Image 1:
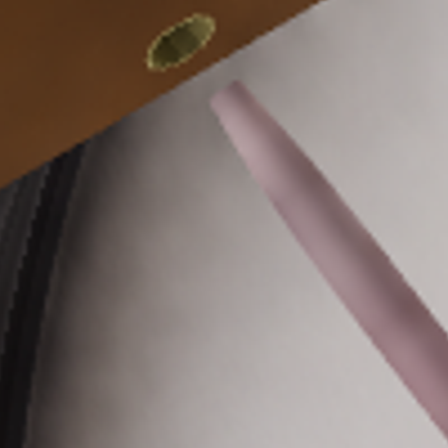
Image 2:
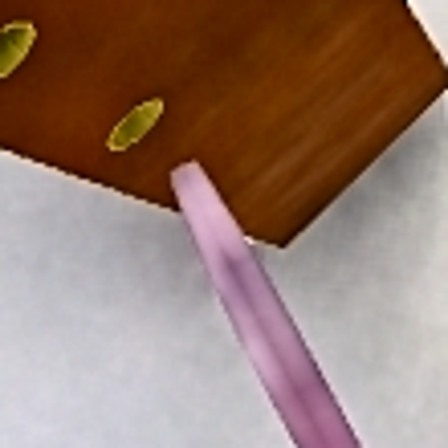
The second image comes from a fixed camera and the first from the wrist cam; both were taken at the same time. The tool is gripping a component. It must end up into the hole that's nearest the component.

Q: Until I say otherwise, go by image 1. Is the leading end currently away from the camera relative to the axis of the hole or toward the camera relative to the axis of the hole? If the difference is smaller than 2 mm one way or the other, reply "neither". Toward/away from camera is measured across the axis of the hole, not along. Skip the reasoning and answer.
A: neither
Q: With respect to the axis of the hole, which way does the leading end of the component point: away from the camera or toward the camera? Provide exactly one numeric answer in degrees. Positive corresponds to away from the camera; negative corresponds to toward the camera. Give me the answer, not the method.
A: -16
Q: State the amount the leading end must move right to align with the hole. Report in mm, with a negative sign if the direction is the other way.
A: -1
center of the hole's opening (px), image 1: (180, 42)
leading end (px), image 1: (224, 90)
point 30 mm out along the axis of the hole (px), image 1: (436, 390)
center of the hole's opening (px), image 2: (135, 125)
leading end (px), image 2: (182, 168)
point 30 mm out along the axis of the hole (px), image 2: (405, 416)
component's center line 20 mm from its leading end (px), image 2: (305, 404)
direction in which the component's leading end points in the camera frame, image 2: [-0.48, -0.85, 0.21]
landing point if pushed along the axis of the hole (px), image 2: (141, 122)
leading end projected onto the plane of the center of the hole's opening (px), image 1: (185, 36)
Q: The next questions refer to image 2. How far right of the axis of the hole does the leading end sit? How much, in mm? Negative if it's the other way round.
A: 0
